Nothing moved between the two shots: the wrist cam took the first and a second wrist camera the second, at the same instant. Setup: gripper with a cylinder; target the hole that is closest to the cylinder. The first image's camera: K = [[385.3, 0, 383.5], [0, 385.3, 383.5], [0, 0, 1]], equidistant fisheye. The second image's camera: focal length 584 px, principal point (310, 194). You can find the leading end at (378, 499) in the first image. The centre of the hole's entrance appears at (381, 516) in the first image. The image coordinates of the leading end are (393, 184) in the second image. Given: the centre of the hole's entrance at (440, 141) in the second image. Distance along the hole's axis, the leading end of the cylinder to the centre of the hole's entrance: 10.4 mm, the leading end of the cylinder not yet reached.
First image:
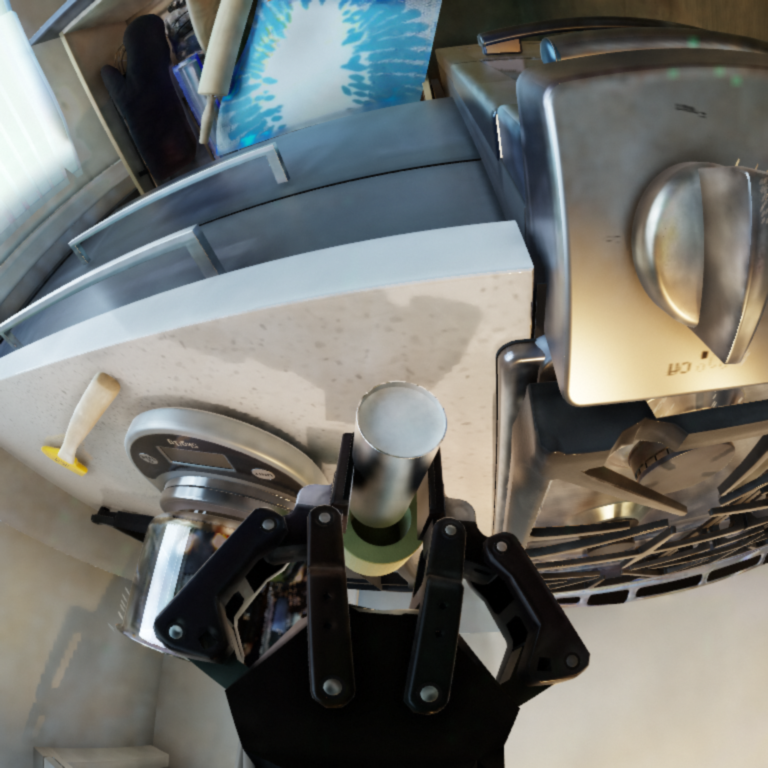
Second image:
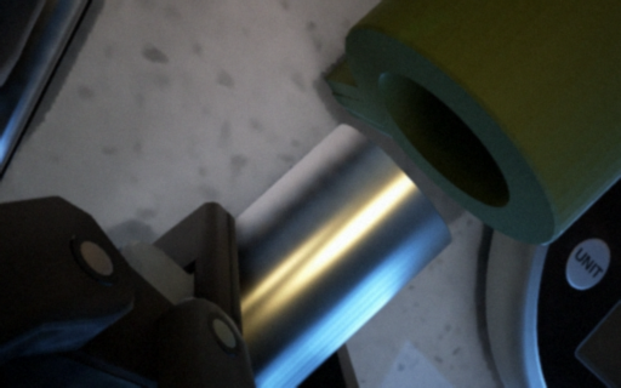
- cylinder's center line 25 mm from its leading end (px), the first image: (383, 480)
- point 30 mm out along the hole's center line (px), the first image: (388, 497)
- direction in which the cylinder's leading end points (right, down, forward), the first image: [-0.12, 0.60, 0.79]
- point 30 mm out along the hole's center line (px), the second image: (319, 253)
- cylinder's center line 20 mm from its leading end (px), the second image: (317, 254)
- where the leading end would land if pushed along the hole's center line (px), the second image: (432, 148)
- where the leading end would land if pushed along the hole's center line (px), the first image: (376, 505)

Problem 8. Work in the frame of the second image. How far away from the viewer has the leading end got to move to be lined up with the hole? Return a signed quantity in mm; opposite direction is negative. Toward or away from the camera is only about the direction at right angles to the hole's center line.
-6.6

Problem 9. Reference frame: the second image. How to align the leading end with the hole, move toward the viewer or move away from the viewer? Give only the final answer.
toward

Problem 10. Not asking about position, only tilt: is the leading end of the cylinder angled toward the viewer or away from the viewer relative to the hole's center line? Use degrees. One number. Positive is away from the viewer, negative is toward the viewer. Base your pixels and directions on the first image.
0

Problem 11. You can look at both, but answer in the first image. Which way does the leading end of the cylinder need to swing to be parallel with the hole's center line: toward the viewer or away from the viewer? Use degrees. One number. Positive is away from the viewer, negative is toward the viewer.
0

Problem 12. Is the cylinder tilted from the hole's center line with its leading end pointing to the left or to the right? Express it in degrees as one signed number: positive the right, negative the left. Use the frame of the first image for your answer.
0

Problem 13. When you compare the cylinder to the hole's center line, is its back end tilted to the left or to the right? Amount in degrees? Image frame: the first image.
0°
